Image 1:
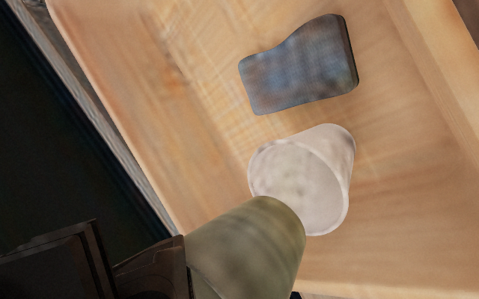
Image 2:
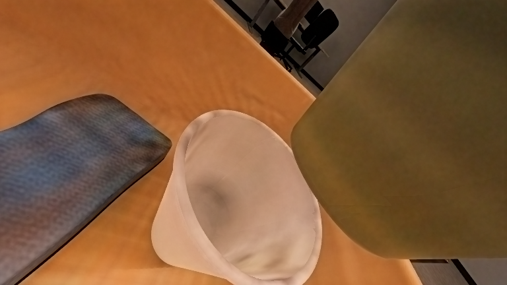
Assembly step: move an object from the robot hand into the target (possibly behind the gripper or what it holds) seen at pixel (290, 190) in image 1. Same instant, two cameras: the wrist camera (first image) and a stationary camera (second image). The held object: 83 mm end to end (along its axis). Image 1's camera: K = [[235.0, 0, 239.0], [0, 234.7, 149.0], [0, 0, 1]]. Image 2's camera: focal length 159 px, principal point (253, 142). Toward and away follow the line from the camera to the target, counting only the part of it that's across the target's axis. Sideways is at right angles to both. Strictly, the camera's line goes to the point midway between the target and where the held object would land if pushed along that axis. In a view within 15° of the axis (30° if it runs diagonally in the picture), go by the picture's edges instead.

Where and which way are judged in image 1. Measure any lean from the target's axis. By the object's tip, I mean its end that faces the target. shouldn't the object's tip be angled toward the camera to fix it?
yes
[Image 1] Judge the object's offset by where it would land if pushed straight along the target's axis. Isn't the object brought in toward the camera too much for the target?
No
